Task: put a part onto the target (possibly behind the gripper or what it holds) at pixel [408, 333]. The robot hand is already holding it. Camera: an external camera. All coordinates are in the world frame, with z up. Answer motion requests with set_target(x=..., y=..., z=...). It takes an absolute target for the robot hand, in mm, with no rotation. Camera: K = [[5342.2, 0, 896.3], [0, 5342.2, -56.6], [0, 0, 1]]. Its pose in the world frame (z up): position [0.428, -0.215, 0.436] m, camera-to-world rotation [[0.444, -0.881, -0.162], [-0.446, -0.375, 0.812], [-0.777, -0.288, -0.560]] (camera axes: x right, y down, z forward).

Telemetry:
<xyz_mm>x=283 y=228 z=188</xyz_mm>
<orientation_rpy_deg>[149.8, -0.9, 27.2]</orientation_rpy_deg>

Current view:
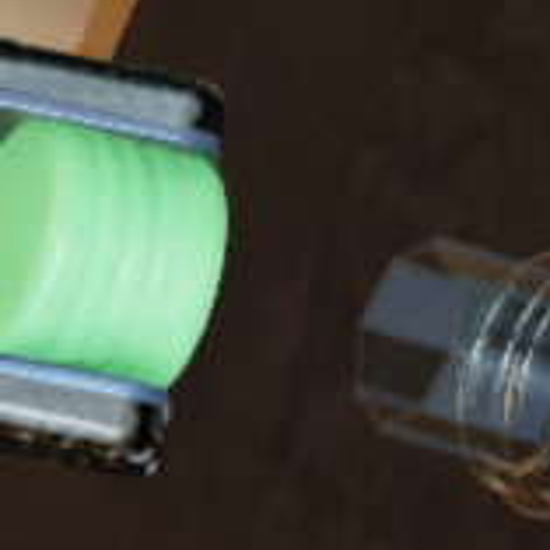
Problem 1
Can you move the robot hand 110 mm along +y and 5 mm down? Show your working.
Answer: Now at x=283 y=228 z=188
Move by x=0 y=110 z=-5
x: 283 + 0 = 283
y: 228 + 110 = 338
z: 188 - 5 = 183
Answer: set_target(x=283, y=338, z=183)
